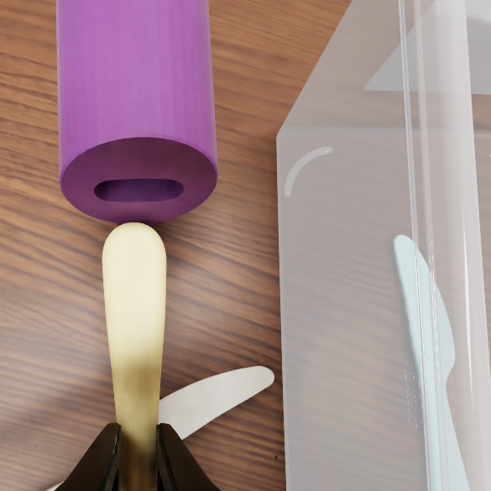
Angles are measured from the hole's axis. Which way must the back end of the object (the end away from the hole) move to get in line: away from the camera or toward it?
Away from the camera
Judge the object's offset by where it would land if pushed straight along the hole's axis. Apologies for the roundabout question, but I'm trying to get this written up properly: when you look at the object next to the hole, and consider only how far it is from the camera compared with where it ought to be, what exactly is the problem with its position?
It's too far from the camera
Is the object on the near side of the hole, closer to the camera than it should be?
No
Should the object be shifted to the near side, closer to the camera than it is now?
Yes
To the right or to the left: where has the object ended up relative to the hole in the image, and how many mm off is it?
To the left, 2 mm
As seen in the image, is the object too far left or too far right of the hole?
Too far left
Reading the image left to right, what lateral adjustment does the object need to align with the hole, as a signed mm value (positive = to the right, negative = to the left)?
+2 mm
